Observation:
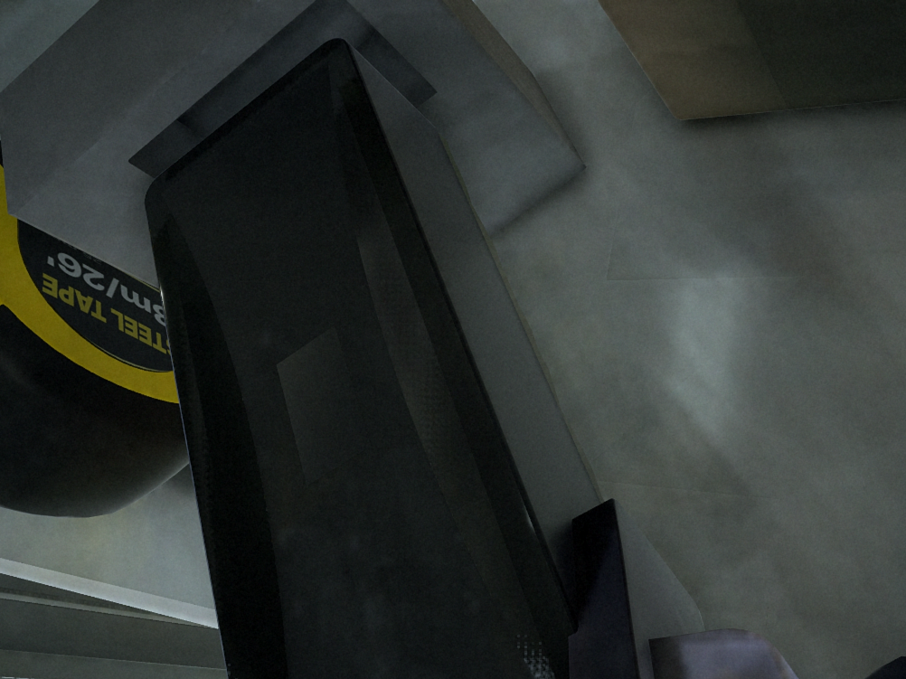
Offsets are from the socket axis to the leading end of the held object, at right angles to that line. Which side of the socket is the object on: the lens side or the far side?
the far side
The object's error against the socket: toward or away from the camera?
Away
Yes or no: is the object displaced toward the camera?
No
